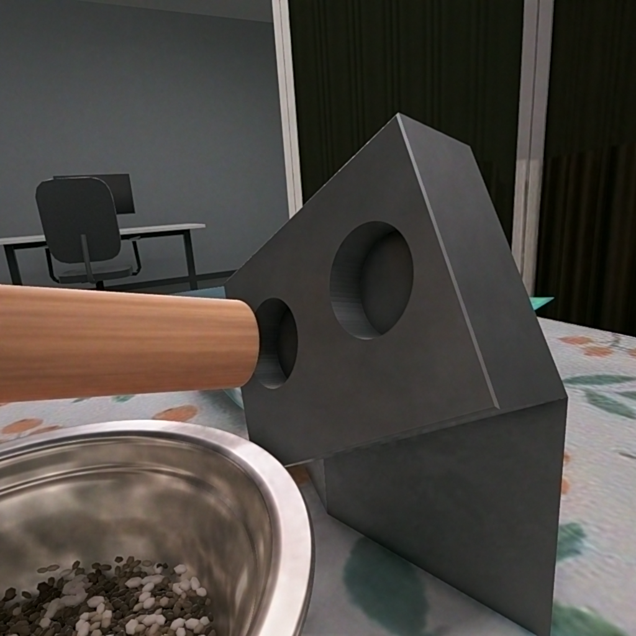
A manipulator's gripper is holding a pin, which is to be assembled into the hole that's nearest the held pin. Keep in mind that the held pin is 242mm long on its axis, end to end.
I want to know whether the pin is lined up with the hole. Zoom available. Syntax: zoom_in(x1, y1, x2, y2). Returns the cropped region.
zoom_in(0, 200, 370, 570)
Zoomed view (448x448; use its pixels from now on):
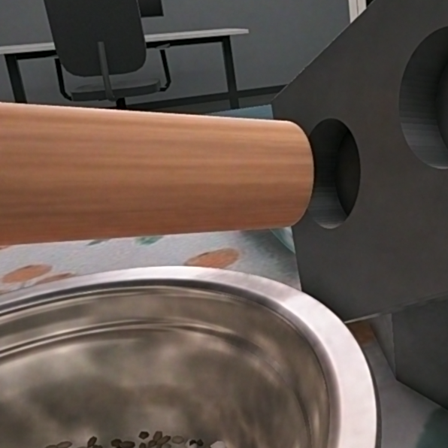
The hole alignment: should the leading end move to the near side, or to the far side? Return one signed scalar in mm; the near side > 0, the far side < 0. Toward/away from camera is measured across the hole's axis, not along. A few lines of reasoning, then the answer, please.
Leading end at [288, 174], hole at [328, 173]
Gap along the axis ≈ 8.9 mm
Pushed straight in, it lands at [319, 174]
Its miss has a component of 9.5 px to the far side
Scale that way ≈ 2.08 px/mm
Offset = 9.5 / 2.08 = 4.6 mm
So: 4.6
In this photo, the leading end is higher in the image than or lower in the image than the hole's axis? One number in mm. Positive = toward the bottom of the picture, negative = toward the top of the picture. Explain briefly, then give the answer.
Leading end at [288, 174], hole at [328, 173]
Gap along the axis ≈ 8.9 mm
Pushed straight in, it lands at [319, 174]
Its miss has a component of 0.9 px toward the bottom of the picture
Scale that way ≈ 3.86 px/mm
Offset = 0.9 / 3.86 = 0.2 mm
So: 0.2
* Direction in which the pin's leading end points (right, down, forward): [0.78, 0.03, 0.62]
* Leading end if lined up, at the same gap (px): [298, 173]
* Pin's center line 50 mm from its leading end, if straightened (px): [60, 175]
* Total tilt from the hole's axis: 1°
